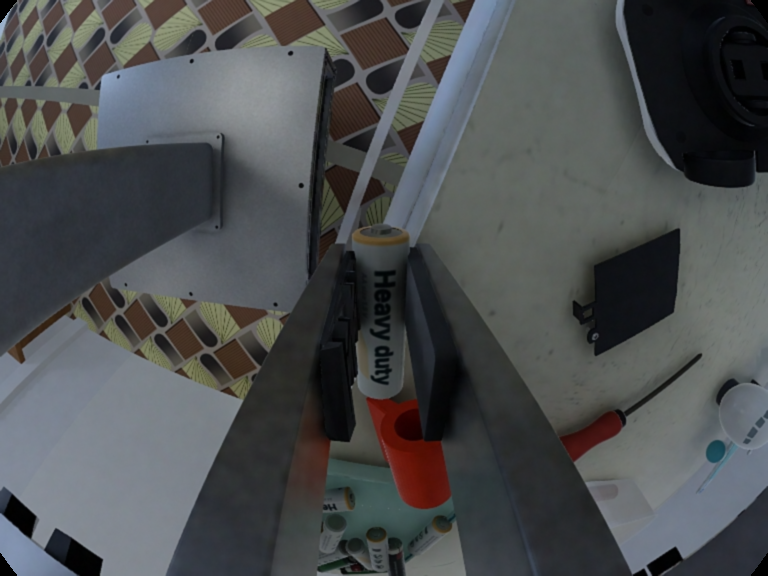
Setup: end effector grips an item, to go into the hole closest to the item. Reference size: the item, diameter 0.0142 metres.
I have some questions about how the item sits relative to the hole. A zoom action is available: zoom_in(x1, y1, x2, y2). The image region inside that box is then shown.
zoom_in(180, 180, 530, 530)
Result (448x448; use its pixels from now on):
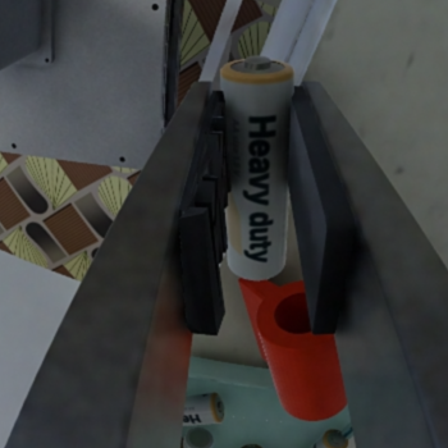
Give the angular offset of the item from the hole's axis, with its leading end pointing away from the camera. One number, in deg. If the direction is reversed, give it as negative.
2
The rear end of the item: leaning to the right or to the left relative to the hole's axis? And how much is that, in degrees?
10° right
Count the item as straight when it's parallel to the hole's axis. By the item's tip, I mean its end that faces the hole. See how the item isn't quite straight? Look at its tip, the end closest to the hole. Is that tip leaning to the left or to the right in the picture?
Left
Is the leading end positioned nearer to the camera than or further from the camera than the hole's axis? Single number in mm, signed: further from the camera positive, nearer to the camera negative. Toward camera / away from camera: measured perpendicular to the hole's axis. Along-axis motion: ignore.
-1
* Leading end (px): (256, 262)
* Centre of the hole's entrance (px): (301, 312)
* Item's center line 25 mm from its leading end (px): (256, 175)
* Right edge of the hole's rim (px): (328, 306)
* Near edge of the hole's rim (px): (307, 333)
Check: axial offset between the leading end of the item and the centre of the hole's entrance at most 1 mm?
No
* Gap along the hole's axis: 23 mm
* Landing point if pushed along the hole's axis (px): (271, 320)
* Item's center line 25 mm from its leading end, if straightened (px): (235, 176)
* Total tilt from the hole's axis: 11°
